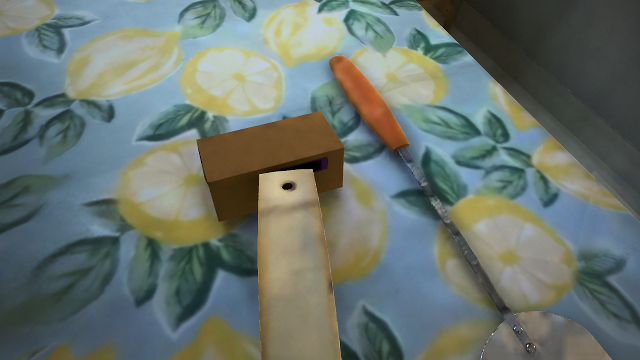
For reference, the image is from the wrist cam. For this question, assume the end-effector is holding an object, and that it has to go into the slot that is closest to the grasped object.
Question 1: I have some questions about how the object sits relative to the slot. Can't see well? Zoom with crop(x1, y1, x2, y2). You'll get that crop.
crop(210, 140, 420, 350)
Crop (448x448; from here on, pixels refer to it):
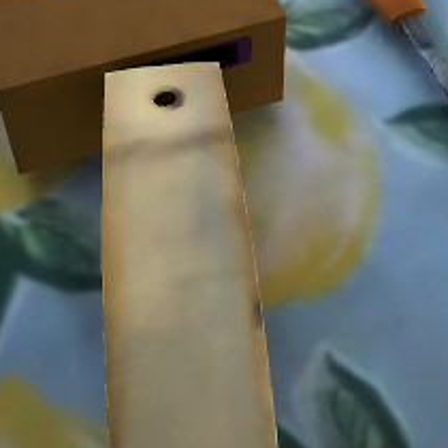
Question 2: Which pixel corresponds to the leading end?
(160, 74)
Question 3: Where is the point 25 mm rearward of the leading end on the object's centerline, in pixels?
(167, 146)
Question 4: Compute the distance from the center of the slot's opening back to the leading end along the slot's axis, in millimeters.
4.2
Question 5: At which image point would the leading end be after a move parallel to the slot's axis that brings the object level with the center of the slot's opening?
(155, 62)
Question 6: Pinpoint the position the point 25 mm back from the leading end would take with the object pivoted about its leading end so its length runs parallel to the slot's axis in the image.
(196, 151)
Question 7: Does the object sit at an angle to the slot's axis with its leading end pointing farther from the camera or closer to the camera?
Farther
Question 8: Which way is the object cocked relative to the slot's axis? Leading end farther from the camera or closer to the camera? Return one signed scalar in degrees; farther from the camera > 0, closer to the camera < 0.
10
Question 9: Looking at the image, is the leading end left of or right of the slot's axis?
Left
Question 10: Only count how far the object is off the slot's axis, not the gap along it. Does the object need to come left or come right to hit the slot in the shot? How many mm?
Right, 5.6 mm
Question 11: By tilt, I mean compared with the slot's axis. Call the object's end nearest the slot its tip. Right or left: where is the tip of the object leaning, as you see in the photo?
right
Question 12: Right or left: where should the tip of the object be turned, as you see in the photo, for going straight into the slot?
left
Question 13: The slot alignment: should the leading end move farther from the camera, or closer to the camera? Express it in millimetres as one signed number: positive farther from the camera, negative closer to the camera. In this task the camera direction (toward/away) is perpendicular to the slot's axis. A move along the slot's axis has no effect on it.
5.4
